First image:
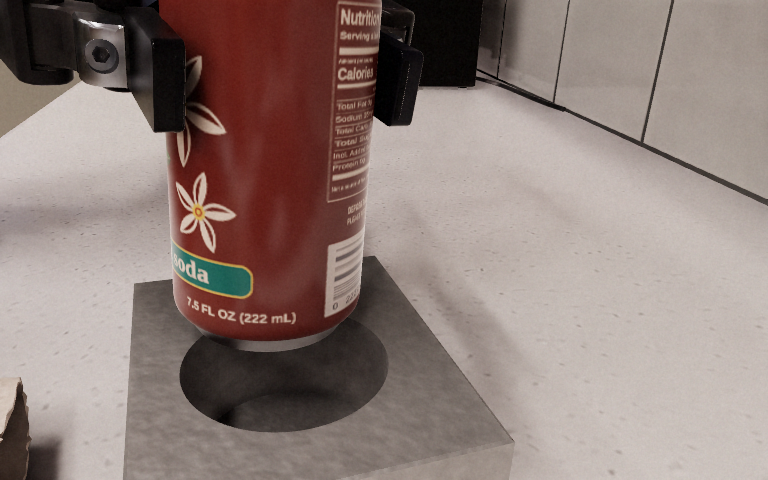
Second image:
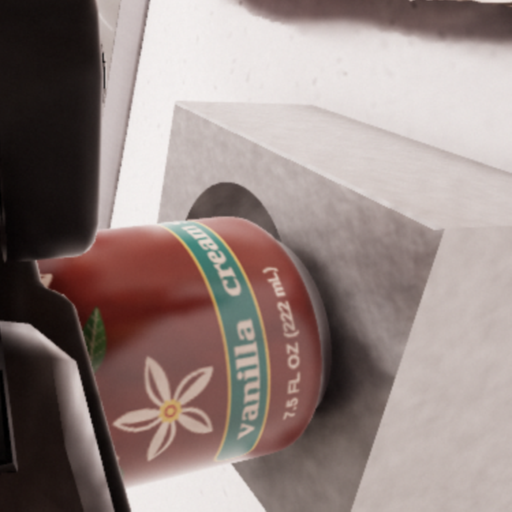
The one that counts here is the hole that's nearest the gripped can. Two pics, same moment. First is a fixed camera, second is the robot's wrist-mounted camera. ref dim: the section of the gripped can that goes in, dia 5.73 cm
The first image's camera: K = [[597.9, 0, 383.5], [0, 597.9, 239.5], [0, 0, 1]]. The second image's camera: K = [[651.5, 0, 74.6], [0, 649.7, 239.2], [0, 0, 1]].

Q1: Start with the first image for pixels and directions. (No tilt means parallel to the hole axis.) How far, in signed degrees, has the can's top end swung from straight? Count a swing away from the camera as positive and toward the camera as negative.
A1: +2°
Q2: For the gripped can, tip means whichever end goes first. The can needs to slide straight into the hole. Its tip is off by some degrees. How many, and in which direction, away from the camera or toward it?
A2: 2 degrees, toward the camera.
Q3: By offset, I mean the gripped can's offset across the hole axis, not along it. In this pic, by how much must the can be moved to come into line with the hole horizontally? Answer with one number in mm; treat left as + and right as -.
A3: -5 mm
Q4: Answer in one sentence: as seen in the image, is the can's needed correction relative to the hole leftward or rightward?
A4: Its needed correction is rightward.
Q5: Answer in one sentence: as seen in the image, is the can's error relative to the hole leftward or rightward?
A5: Its error is leftward.
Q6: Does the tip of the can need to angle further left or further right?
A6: Further right
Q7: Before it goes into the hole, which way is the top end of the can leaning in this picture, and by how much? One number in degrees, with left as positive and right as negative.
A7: -3°
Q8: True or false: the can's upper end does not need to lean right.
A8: true
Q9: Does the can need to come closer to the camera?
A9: Yes.
